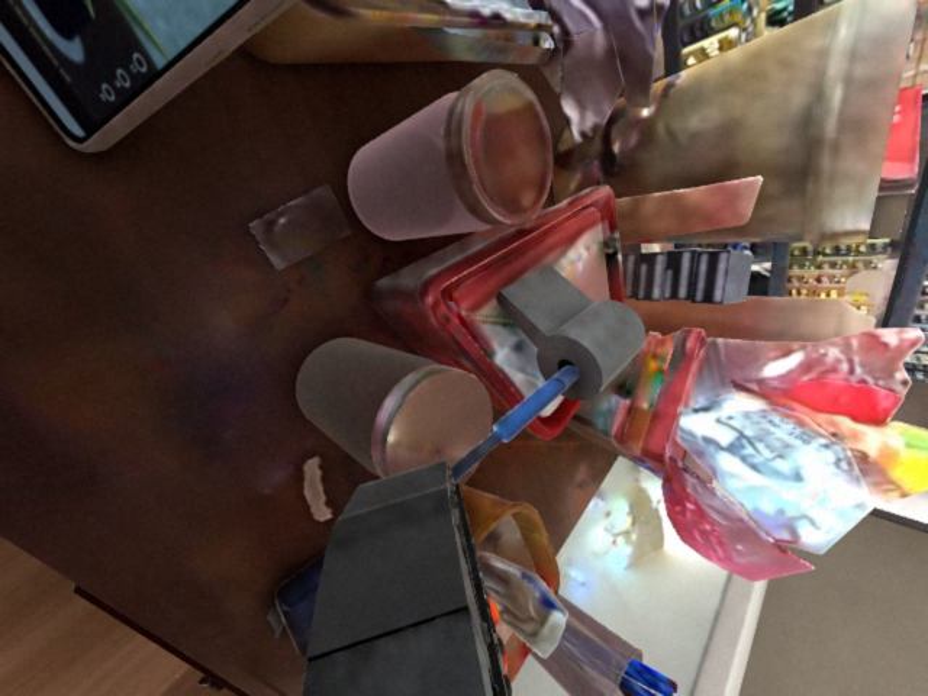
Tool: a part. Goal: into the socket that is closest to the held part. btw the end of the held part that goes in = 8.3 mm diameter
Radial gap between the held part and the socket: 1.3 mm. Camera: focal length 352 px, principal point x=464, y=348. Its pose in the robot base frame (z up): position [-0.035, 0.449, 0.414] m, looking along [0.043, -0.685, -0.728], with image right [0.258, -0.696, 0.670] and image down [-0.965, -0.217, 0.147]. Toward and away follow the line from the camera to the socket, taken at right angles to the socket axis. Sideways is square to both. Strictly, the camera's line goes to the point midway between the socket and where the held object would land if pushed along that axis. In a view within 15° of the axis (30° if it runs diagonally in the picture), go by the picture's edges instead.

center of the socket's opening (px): x=567, y=368
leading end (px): x=574, y=370
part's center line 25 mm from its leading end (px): x=543, y=396
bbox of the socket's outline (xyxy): [557, 359, 577, 378]
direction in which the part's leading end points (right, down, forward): [0.72, -0.44, 0.54]
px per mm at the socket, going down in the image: 2.1
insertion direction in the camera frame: [0.70, -0.44, 0.56]
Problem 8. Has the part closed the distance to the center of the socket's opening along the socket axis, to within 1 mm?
yes
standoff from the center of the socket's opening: 0 mm
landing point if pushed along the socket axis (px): x=574, y=369
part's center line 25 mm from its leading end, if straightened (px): x=544, y=397
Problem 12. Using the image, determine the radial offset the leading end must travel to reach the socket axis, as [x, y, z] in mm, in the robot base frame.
[-0.3, -0.3, -4.0]
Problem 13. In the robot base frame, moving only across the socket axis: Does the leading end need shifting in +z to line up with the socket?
no
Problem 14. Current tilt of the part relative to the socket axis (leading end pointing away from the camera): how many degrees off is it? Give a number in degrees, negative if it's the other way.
-1
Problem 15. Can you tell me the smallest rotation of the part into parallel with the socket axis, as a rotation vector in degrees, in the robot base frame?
[1, 1, 0]
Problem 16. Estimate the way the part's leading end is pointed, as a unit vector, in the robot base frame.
[0.63, -0.78, 0.02]
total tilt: 1°
